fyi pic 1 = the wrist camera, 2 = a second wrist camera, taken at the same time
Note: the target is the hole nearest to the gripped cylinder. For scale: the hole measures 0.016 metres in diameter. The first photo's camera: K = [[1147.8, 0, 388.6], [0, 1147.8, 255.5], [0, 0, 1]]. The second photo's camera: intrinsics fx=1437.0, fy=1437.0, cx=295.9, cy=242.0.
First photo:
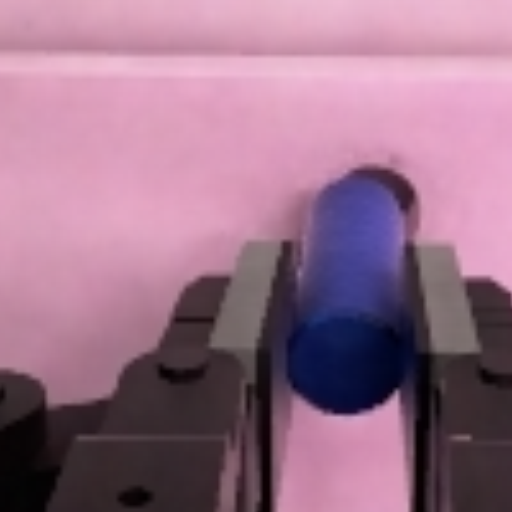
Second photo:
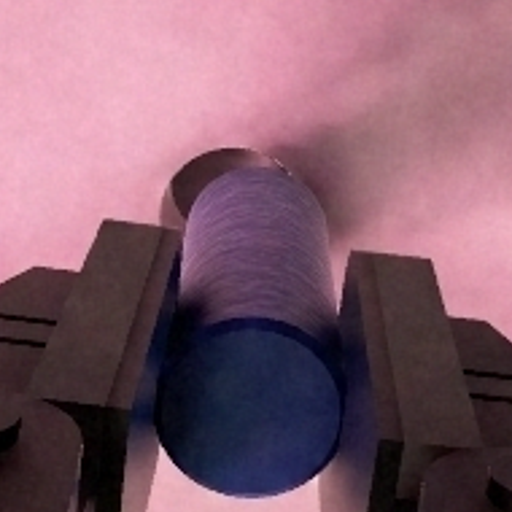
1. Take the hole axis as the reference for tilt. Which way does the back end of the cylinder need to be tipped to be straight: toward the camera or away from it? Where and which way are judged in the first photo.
The back end needs to be tipped toward the camera.

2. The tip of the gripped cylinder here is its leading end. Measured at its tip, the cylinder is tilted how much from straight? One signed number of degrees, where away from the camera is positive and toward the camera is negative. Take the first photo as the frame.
-2°

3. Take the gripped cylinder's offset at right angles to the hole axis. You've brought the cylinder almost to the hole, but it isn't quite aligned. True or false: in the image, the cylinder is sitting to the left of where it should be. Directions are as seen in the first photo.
True

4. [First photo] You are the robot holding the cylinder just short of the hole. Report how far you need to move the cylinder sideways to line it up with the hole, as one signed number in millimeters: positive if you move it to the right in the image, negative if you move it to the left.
+2.8 mm
